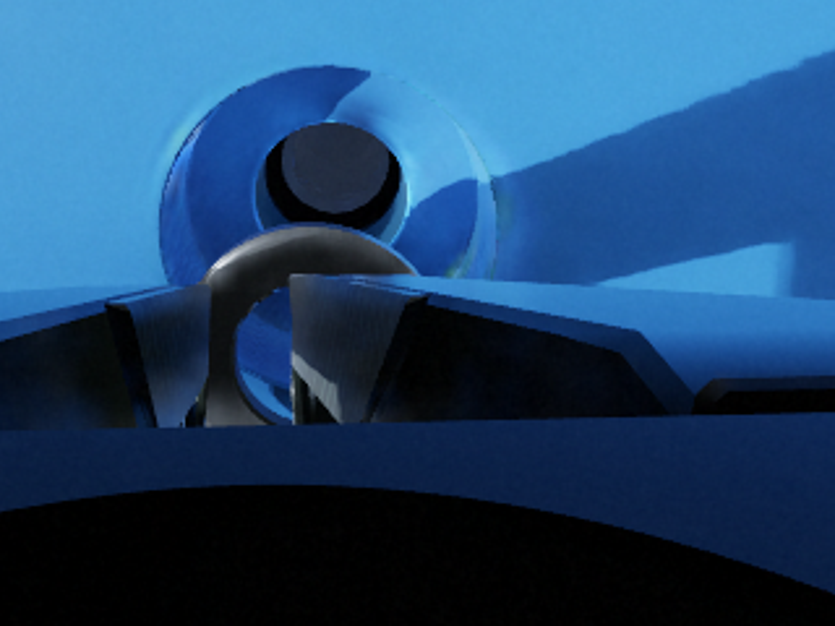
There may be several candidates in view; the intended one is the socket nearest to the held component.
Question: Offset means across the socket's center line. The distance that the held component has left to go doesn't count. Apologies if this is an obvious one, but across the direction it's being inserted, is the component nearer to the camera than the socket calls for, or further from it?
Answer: further
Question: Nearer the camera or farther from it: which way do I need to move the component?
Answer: Nearer the camera.
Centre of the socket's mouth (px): (328, 233)
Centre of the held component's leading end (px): (312, 349)
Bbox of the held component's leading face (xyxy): [181, 221, 445, 473]
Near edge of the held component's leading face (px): (322, 221)
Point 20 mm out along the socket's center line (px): (324, 299)
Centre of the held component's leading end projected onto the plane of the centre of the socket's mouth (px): (314, 325)
